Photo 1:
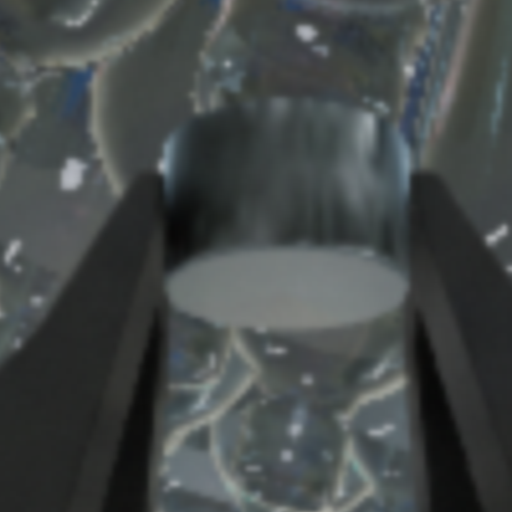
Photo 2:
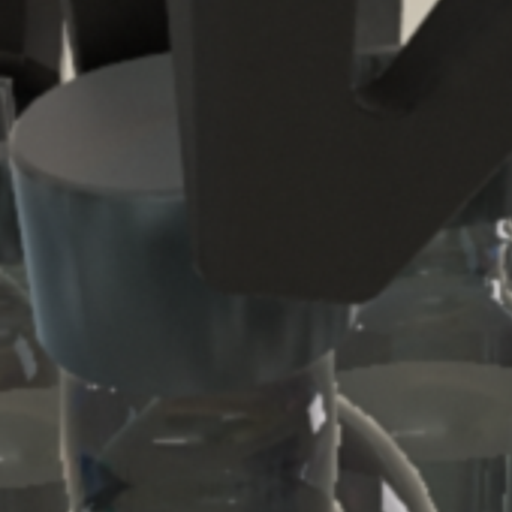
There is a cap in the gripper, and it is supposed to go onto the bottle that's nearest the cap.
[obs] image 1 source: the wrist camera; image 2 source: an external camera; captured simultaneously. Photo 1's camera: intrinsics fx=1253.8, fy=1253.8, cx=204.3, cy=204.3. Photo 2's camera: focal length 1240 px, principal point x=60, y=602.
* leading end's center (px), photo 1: x=285, y=154
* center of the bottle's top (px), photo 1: x=290, y=121
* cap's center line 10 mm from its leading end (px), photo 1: x=285, y=234
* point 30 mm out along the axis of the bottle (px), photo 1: x=222, y=350
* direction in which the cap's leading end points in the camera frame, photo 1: [0.02, -0.92, 0.40]
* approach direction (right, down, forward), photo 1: [0.27, -0.84, 0.46]
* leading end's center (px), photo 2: x=194, y=306
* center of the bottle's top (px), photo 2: x=194, y=355
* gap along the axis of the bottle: 4.6 mm
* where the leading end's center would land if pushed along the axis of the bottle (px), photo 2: x=196, y=357
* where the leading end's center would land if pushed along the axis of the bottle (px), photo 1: x=294, y=122

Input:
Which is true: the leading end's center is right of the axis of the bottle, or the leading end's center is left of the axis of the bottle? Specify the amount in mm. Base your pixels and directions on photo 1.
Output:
0.5 mm right

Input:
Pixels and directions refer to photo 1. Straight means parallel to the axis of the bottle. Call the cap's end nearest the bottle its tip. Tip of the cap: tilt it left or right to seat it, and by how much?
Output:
Right by 15.3°

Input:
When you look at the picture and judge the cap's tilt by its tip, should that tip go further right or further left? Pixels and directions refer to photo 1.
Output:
The tip should go further right.

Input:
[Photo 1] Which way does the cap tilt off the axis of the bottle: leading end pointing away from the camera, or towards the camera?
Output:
towards

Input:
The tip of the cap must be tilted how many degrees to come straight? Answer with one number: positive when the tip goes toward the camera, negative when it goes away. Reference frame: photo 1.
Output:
-4.0°

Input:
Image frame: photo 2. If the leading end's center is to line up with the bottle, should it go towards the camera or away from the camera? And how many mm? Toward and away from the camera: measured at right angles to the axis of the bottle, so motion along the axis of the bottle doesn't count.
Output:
0.5 mm away
